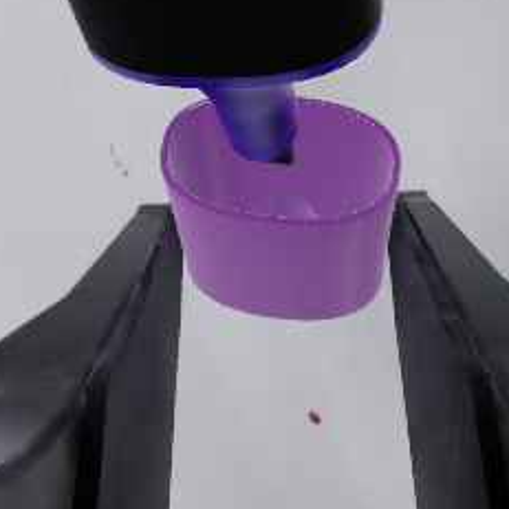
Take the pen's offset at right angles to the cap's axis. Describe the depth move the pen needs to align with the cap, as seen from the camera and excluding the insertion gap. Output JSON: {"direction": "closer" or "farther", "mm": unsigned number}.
{"direction": "farther", "mm": 2}

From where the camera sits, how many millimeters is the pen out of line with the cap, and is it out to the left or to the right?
1 mm, to the left

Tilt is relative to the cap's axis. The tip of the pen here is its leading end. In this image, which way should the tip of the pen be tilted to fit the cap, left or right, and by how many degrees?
Left, 6 degrees

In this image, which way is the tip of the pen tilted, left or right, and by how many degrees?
Right, 6 degrees

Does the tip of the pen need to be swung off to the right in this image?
No.

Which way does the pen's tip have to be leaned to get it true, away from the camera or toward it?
Away

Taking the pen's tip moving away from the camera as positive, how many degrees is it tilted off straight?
-3°

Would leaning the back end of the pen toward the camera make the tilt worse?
No
